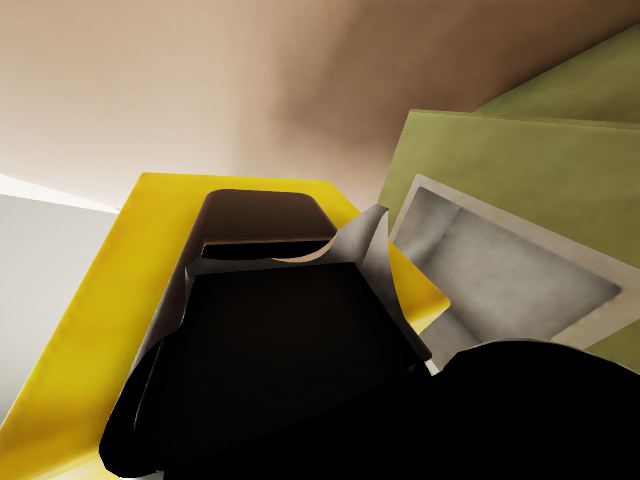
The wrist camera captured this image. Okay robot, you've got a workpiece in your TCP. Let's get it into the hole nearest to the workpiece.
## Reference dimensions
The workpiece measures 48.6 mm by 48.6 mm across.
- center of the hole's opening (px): [437, 282]
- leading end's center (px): [343, 281]
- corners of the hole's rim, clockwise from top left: [419, 185], [626, 288], [458, 398], [375, 280]
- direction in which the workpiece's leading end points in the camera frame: [0.89, -0.10, 0.44]
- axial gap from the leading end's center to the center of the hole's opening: 31.8 mm
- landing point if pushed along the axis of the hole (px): [417, 272]
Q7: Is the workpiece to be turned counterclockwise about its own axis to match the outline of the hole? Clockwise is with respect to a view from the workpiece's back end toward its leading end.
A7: yes
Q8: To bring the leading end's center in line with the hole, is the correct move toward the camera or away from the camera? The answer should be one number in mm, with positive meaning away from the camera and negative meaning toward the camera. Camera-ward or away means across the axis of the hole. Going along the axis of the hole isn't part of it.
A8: -7.3
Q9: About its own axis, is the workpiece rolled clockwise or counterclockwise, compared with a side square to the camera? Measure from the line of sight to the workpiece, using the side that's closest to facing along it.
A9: counterclockwise
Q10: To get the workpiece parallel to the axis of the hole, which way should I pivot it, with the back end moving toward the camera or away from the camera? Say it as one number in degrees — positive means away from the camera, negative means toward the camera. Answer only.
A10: 5.0
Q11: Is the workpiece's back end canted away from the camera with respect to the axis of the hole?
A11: no
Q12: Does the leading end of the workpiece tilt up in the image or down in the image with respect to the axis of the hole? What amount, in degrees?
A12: up, 5.4°
